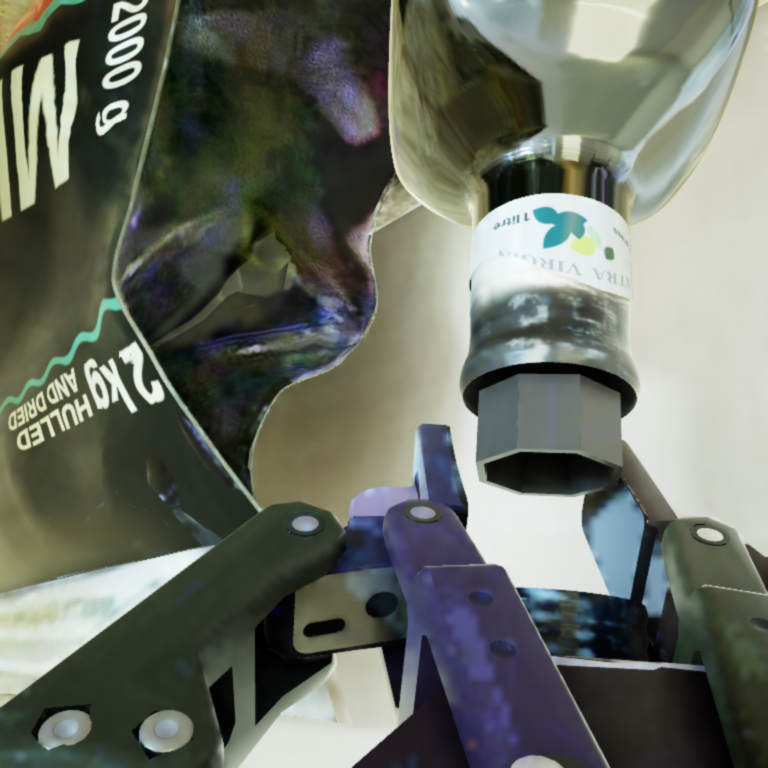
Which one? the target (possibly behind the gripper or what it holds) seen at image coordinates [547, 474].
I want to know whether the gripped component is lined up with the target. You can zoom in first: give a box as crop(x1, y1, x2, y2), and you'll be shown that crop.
crop(350, 360, 700, 710)
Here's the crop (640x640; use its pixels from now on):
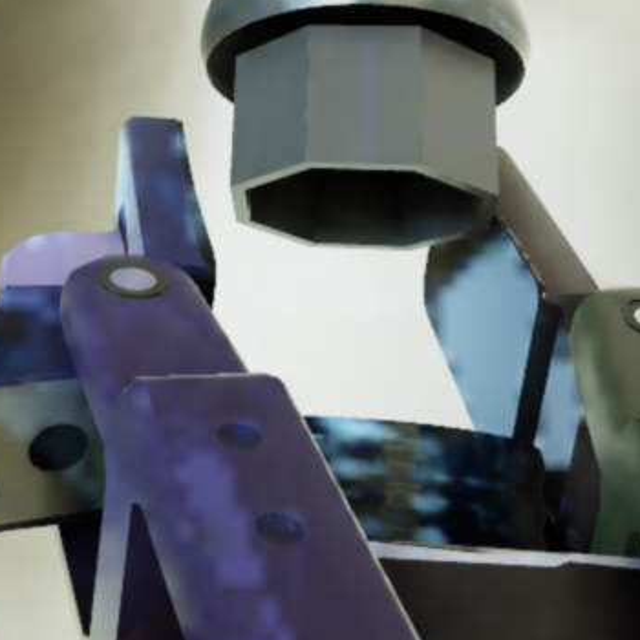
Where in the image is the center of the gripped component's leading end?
(360, 442)
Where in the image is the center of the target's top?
(360, 209)
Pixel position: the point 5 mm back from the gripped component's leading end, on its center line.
(359, 498)
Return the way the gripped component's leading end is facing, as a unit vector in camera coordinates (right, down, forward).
[0.09, -0.93, 0.36]
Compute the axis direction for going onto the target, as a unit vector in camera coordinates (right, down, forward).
[0.10, -0.90, 0.42]
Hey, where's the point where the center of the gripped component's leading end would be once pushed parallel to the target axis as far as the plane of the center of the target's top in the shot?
(362, 212)
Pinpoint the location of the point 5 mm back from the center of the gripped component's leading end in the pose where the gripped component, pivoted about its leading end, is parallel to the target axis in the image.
(359, 497)
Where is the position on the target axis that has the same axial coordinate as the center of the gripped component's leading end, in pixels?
(358, 440)
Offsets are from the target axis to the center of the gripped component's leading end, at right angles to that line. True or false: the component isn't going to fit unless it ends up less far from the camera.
True
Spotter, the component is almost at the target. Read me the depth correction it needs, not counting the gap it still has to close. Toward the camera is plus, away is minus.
+1 mm
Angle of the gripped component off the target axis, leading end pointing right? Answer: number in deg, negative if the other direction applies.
0
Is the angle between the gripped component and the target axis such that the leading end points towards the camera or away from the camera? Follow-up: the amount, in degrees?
towards, 4 degrees
